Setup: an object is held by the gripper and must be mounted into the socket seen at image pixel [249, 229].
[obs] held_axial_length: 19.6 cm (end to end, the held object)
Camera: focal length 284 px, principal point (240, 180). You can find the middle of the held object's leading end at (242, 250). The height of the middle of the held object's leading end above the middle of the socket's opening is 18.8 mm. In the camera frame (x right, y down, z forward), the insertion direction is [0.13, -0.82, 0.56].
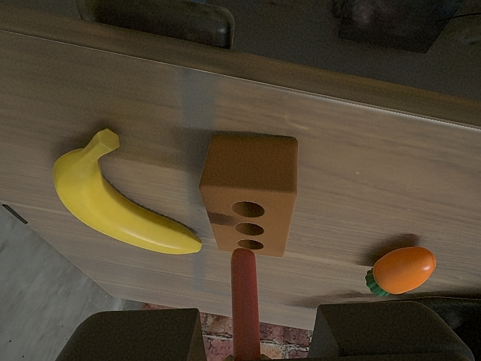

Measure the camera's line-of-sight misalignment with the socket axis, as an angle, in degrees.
65
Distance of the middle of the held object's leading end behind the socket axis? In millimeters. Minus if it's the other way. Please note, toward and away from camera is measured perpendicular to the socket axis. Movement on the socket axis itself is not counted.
-10.0
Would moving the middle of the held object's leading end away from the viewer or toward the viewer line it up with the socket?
Away
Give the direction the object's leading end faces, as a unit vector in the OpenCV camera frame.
[0.04, -0.77, 0.63]
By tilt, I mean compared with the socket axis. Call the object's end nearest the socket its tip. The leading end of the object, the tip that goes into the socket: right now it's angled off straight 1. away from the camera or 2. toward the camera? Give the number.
1
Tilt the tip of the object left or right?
Right
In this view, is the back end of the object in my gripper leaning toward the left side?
No
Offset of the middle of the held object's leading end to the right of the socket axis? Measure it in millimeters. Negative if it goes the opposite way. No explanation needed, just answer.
-2.4
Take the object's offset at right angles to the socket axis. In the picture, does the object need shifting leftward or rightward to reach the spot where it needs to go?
It needs shifting rightward.
